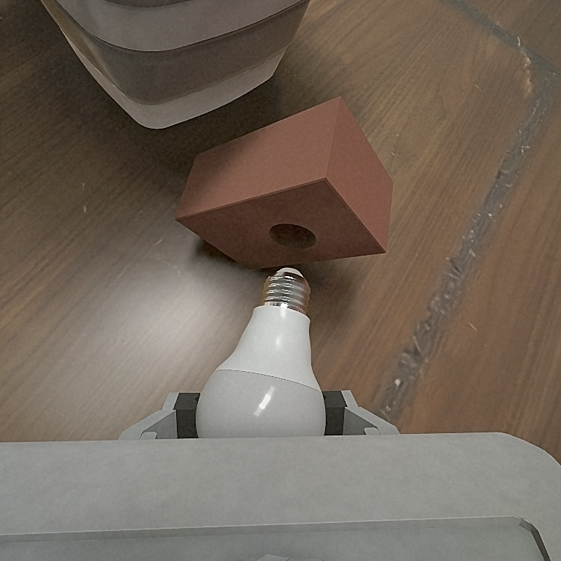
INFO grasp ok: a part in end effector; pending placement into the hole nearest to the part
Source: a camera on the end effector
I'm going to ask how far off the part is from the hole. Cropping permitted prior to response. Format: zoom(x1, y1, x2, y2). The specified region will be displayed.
zoom(220, 190, 470, 440)
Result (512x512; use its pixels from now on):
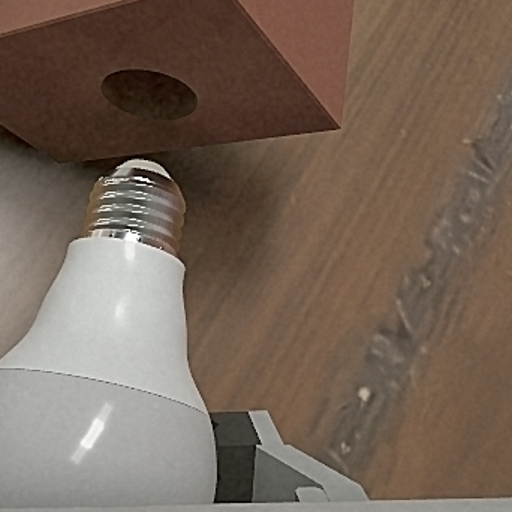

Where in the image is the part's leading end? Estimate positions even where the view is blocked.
(146, 162)

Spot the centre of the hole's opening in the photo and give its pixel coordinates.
(149, 95)

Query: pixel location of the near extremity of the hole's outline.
(153, 71)

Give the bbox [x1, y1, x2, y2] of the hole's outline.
[100, 69, 197, 119]

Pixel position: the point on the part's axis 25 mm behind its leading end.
(128, 250)

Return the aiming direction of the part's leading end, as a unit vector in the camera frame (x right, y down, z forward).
[0.19, -0.90, 0.40]

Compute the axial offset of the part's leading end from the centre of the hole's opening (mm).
16.9 mm

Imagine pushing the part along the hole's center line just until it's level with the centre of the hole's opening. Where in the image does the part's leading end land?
(157, 107)

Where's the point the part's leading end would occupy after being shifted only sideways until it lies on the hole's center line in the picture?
(137, 152)

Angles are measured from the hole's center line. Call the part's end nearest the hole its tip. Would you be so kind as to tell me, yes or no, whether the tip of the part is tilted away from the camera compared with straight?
Yes

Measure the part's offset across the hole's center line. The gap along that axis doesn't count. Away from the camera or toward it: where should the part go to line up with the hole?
Toward it

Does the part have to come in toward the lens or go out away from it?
in
